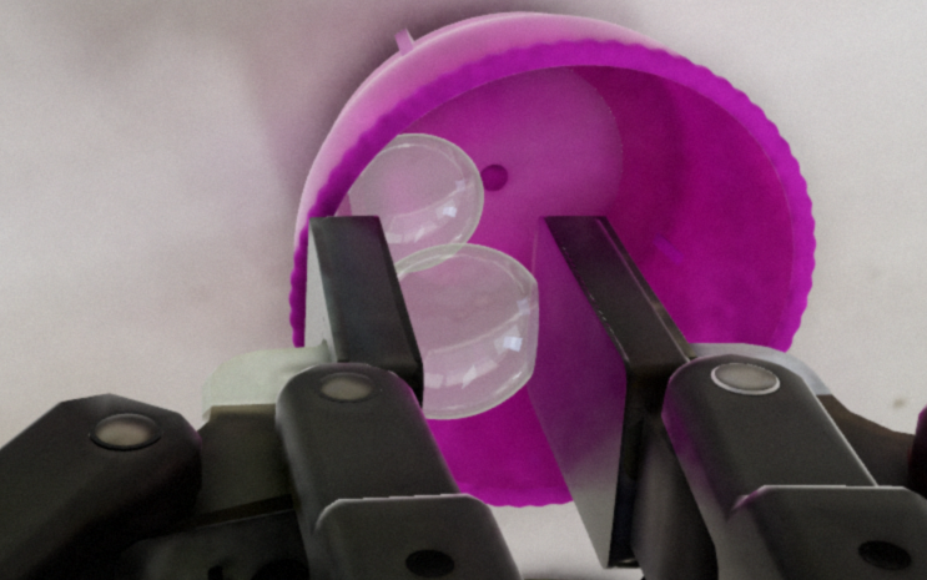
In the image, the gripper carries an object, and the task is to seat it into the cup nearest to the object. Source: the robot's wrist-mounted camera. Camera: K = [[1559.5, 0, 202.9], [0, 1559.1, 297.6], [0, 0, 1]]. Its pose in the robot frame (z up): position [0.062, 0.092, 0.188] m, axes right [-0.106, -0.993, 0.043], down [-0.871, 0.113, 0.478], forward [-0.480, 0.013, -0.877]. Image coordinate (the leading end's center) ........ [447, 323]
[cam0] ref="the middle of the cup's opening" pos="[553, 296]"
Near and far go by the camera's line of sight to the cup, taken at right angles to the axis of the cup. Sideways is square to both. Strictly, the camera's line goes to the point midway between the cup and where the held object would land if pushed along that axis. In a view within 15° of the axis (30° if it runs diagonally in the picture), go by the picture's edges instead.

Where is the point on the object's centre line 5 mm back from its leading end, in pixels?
[454, 343]

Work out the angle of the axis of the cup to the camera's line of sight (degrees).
32°

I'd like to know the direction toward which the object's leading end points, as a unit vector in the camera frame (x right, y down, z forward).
[-0.02, -0.43, 0.90]

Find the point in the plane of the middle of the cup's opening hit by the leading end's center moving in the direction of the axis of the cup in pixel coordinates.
[444, 315]

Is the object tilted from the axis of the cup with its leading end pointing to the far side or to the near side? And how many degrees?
Far side, 4°

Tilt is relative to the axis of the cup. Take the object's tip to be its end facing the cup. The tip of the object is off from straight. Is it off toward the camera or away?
away

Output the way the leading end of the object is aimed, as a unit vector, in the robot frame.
[-0.06, -0.02, -1.00]

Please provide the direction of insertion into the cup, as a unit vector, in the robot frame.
[0.00, 0.00, -1.00]

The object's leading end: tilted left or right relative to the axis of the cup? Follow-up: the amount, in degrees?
0°

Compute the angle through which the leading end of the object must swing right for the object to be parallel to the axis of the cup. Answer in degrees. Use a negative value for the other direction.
0

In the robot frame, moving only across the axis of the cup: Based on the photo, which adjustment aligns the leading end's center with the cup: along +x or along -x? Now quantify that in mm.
+x, 0.8 mm

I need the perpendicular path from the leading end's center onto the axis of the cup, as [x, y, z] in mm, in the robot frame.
[0.8, -12.4, 0.0]
